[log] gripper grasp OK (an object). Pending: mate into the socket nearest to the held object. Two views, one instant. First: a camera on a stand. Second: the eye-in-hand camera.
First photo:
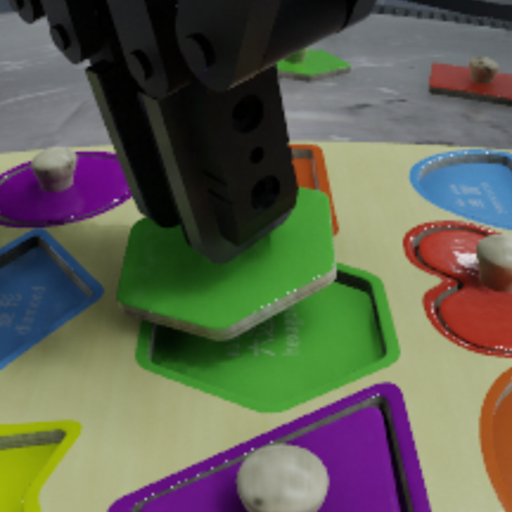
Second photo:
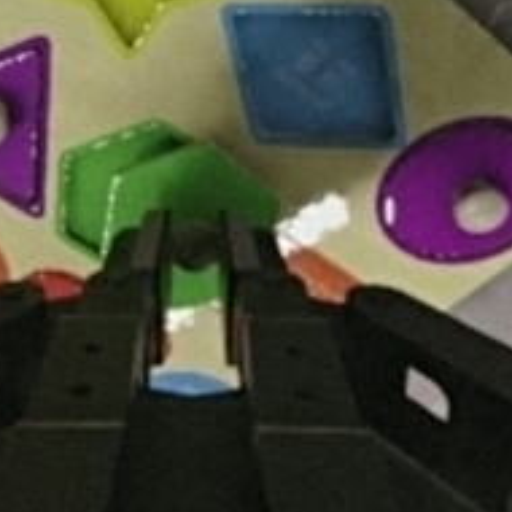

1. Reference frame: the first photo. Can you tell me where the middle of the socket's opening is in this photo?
(266, 315)

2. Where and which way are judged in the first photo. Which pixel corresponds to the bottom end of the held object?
(228, 254)

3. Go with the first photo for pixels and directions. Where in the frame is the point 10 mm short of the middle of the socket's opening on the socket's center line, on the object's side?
(266, 274)

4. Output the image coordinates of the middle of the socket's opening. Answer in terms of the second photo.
(147, 207)

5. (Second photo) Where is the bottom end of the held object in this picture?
(190, 227)

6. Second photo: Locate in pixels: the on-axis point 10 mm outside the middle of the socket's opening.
(144, 229)

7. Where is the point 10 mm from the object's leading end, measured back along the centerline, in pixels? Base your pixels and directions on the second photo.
(189, 243)

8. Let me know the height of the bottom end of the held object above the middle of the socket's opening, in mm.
8.8 mm

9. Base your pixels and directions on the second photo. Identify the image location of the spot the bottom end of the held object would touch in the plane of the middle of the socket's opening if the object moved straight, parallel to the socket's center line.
(190, 208)

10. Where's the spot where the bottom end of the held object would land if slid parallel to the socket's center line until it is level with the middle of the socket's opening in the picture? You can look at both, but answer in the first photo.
(230, 289)

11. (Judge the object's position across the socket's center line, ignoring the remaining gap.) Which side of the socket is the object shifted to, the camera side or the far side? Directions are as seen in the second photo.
The camera side, 1.1 mm.

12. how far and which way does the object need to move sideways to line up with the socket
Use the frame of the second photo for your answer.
12.3 mm left

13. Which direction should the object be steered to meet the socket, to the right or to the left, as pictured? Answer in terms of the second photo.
It should be steered to the left.

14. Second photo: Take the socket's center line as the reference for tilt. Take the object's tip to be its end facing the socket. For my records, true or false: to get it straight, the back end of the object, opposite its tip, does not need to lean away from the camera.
False

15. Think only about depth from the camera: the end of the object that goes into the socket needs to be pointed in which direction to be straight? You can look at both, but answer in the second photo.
Toward the camera
